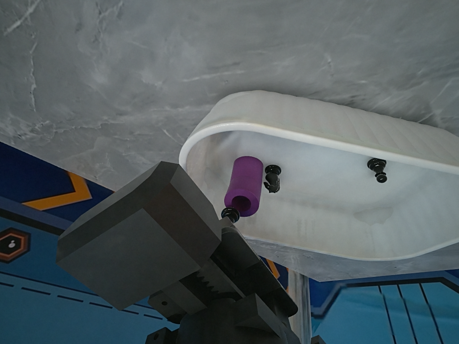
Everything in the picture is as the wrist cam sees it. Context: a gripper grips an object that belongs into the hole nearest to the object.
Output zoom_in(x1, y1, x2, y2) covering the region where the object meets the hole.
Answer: zoom_in(190, 150, 290, 250)
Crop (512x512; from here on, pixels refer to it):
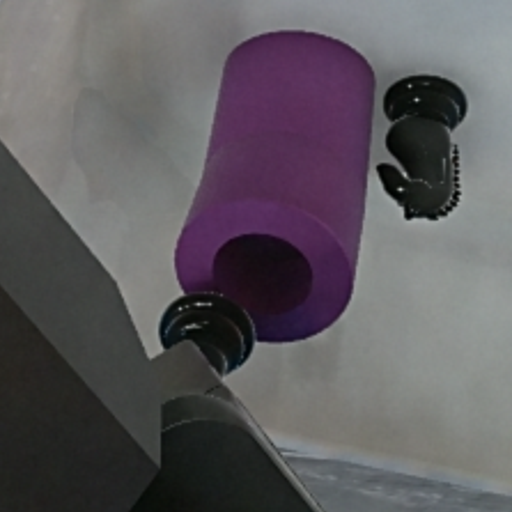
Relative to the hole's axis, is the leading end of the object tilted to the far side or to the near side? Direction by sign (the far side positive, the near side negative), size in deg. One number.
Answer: 3
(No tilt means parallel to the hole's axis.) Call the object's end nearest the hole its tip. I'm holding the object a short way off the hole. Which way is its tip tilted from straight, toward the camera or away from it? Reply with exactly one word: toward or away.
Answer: away
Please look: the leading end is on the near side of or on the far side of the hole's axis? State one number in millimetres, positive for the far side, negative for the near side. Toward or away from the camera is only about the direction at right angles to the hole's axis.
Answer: 12
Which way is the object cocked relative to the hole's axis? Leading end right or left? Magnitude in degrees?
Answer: Left, 2 degrees
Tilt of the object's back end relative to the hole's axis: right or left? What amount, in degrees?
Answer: Right, 2 degrees
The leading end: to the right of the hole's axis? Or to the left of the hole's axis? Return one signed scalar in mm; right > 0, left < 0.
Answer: -7
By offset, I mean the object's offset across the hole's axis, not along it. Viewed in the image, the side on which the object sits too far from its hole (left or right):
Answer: Left
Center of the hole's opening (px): [262, 274]
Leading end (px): [208, 328]
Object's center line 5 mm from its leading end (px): [204, 345]
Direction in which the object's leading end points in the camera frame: [0.16, -0.46, 0.87]
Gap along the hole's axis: 5 mm
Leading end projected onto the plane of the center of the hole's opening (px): [213, 310]
